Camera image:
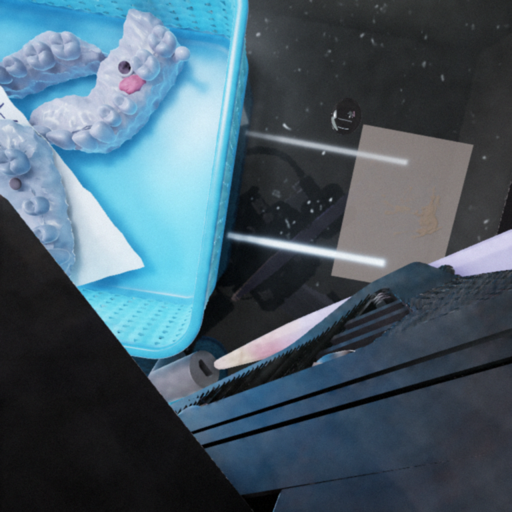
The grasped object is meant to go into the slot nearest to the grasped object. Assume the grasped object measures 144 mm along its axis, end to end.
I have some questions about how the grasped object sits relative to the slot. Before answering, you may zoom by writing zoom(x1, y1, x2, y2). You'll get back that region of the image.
zoom(180, 320, 280, 420)
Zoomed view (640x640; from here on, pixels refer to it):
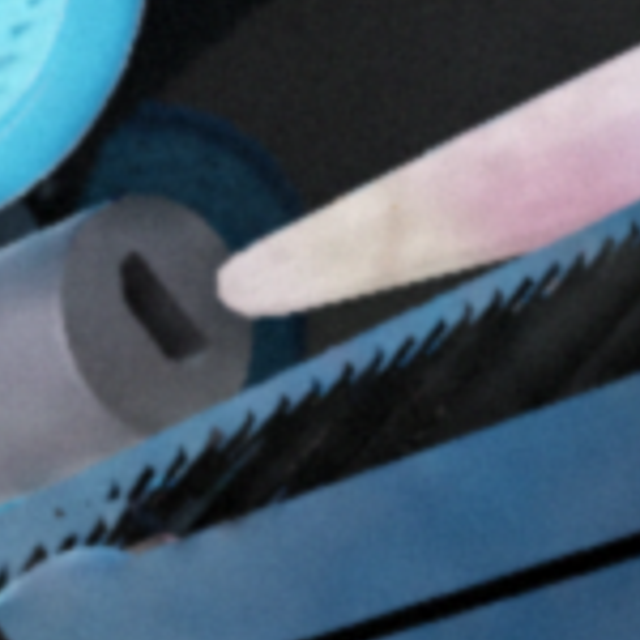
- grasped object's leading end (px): (226, 297)
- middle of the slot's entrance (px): (159, 314)
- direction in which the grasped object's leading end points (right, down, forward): [-0.68, 0.41, 0.61]
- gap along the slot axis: 2.7 mm
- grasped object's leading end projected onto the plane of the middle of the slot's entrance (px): (197, 308)
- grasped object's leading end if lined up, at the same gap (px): (188, 302)
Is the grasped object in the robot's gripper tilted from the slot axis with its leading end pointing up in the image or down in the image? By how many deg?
up, 1°
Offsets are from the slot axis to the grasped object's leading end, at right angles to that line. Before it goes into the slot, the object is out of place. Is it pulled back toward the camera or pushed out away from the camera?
Pushed out
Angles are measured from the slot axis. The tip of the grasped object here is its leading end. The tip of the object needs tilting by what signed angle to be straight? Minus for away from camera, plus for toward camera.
+2°
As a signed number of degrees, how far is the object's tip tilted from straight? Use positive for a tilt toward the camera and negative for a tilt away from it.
-2°
